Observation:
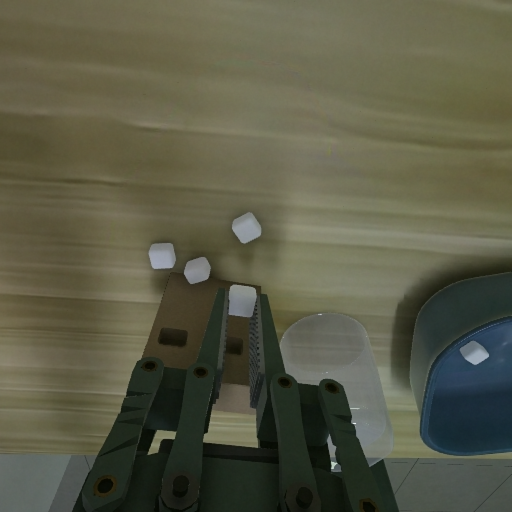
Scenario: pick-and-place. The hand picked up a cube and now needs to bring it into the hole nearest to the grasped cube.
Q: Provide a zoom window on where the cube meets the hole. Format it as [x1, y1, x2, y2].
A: [180, 260, 300, 380]
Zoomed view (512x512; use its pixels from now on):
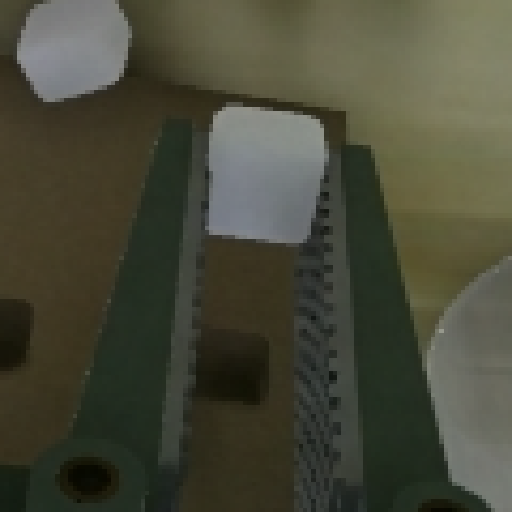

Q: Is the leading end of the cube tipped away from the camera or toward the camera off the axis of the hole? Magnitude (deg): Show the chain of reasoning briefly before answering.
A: If it were straight, the cube would be seen about 48° from end-on
It's seen about 57° from end-on
Its tail end leans 57 - 48 = 9° away from the camera, so its leading end points toward the camera
=> 9 degrees toward

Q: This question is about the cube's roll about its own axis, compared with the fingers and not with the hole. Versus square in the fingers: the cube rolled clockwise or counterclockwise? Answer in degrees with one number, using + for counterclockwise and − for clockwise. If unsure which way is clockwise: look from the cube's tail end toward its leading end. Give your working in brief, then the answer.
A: Across its leading end, its midline runs from [199, 214] to [306, 229]
Square in the fingers, that would run from [199, 214] to [306, 229]
So it's rolled about 0°
=> 0

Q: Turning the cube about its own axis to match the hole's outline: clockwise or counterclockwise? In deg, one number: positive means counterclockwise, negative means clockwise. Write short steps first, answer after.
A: Across its leading end, its midline runs from [199, 214] to [306, 229]
Matched to the hole, that would run from [199, 214] to [306, 228]
So it's rolled about 1° clockwise
=> 1

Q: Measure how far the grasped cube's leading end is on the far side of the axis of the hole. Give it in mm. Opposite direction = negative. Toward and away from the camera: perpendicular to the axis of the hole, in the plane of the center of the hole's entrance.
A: 7.0

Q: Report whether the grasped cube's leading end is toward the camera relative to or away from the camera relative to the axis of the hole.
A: away

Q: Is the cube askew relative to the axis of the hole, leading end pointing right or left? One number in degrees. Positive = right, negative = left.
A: 3
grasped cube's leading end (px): [253, 221]
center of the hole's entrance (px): [212, 361]
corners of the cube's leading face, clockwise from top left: [201, 191], [306, 206], [307, 253], [197, 238]
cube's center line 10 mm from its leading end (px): [264, 163]
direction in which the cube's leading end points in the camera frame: [-0.18, 0.90, 0.39]
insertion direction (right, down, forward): [-0.21, 0.82, 0.53]
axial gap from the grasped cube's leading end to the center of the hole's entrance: 22.5 mm
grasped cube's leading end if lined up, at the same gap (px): [238, 253]
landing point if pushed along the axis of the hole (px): [227, 329]
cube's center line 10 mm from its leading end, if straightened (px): [266, 170]
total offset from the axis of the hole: 7.1 mm
